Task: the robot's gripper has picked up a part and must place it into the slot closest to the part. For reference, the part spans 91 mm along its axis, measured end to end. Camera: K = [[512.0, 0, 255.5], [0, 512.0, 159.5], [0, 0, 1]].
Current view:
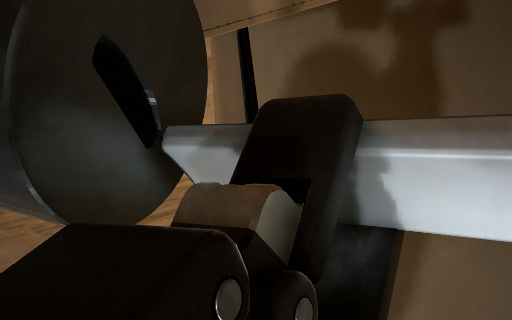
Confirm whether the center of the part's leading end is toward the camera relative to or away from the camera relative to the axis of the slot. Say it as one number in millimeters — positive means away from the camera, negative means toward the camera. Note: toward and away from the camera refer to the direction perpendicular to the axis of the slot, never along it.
23.2
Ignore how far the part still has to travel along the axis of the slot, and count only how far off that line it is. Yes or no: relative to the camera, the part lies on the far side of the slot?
Yes
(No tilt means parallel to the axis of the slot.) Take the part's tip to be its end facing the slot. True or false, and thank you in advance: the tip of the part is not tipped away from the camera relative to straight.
False
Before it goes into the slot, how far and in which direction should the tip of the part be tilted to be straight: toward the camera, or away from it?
11° toward the camera
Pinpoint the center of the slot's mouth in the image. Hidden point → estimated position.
(132, 91)
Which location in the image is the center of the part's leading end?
(192, 167)
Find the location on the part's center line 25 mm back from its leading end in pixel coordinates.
(266, 170)
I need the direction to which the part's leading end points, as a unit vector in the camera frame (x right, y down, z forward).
[-0.81, -0.02, 0.58]
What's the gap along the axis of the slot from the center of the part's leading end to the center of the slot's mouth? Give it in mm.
5.7 mm
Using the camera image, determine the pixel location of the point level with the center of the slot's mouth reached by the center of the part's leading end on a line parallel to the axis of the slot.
(175, 164)
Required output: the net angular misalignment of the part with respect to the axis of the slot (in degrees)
13
